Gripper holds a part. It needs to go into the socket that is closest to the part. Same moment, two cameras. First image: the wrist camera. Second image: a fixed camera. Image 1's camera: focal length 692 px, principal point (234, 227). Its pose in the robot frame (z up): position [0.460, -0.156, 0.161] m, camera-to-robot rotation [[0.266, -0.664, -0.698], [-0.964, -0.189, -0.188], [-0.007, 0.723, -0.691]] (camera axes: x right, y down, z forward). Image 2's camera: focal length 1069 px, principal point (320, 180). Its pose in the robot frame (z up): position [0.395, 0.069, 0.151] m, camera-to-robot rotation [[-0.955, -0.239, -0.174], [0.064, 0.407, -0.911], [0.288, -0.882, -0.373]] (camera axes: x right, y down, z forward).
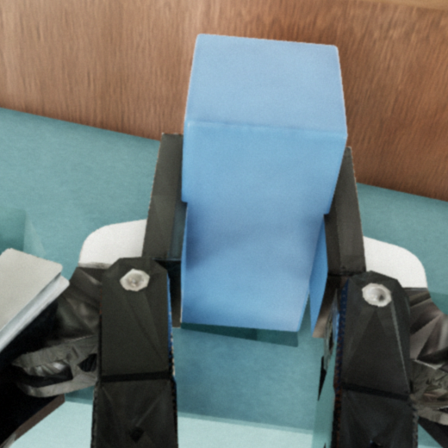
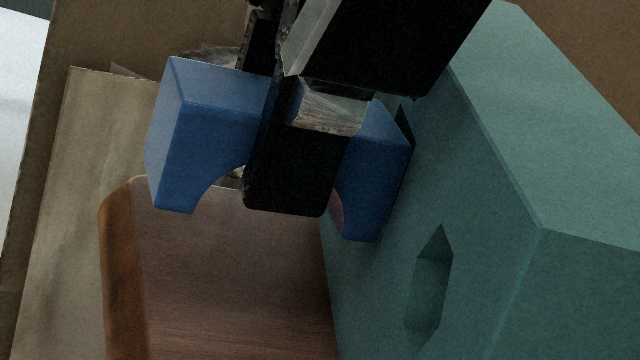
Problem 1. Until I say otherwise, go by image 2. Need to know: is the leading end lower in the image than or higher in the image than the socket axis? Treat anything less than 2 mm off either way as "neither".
neither
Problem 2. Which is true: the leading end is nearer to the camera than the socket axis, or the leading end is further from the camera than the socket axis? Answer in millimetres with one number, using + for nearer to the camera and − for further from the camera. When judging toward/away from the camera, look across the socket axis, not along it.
0.4
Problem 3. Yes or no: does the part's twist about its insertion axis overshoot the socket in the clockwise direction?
Yes
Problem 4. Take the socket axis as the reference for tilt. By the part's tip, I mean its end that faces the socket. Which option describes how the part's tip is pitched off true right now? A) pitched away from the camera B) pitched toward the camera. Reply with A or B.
A
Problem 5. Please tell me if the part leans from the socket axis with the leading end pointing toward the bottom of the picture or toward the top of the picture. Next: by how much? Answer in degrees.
3.7° up
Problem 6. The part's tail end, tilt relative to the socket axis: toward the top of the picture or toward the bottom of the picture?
down
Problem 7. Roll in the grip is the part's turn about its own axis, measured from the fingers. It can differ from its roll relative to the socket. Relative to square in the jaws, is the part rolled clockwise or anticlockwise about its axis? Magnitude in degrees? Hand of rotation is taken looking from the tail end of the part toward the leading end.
0.7° clockwise
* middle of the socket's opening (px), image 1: (238, 287)
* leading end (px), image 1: (240, 280)
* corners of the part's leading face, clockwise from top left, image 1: (188, 232), (297, 241), (299, 333), (177, 323)
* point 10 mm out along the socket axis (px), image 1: (249, 263)
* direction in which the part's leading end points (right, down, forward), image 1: [-0.07, 0.69, 0.72]
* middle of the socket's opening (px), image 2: (389, 173)
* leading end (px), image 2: (379, 170)
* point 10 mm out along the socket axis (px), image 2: (354, 164)
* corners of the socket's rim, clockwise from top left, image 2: (400, 102), (416, 143), (378, 247), (366, 199)
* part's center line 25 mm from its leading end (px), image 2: (292, 155)
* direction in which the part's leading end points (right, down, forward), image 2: [0.92, 0.16, 0.35]
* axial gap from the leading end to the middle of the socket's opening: 3.1 mm
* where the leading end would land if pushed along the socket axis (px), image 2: (389, 173)
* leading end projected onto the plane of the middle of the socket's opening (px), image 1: (237, 287)
